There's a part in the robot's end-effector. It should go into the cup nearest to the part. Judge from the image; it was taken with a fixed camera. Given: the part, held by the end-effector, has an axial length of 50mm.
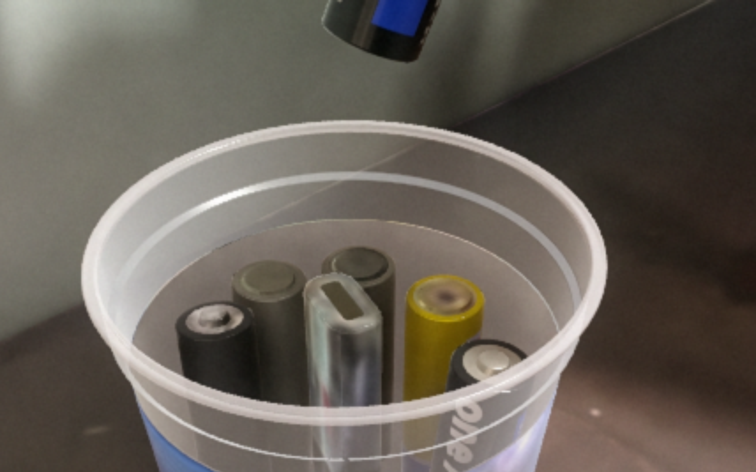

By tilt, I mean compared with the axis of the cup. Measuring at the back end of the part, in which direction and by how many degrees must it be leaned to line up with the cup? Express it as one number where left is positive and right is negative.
+21.3°
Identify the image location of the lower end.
(368, 44)
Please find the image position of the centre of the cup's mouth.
(341, 238)
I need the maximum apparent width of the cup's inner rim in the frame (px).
494 px
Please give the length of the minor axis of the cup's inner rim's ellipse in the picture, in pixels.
280 px
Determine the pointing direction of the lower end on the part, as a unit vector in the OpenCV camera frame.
[-0.34, 0.81, 0.48]
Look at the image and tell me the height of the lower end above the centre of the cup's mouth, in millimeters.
31.4 mm
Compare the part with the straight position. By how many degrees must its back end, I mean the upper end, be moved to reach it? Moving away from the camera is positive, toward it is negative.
-9.8°
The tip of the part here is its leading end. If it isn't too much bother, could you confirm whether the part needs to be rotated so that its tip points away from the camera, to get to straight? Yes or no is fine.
Yes
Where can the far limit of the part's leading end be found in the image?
(364, 32)
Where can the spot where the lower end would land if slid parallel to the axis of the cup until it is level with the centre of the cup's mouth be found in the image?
(368, 236)
